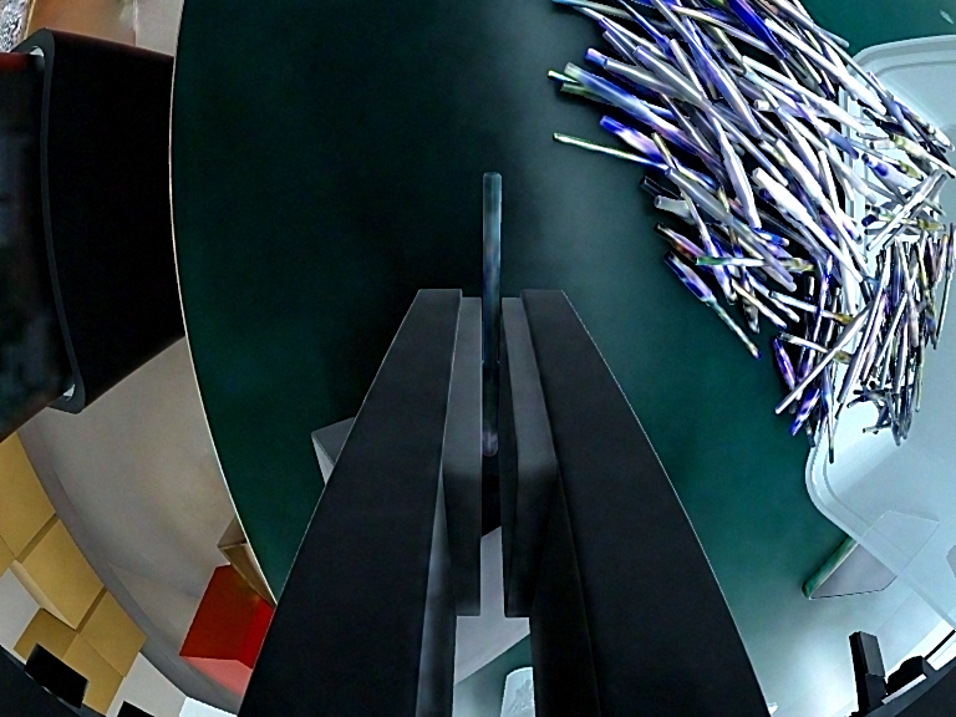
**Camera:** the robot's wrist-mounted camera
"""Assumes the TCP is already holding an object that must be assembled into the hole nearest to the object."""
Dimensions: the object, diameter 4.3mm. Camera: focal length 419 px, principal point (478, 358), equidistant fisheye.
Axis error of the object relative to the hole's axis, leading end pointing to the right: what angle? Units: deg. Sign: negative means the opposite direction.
-1
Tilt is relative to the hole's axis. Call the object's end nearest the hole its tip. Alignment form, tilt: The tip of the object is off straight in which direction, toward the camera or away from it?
The tip is off straight by 14° away from the camera.
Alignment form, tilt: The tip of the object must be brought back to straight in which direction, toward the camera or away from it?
The tip must be brought back 14° toward the camera.
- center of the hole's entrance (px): (489, 483)
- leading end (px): (489, 451)
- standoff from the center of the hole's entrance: 2.0 mm
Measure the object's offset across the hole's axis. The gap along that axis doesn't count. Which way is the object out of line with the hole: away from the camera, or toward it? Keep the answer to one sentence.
It is out of line away from the camera.
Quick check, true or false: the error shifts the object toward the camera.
False
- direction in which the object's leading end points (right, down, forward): [0.01, 0.79, 0.61]
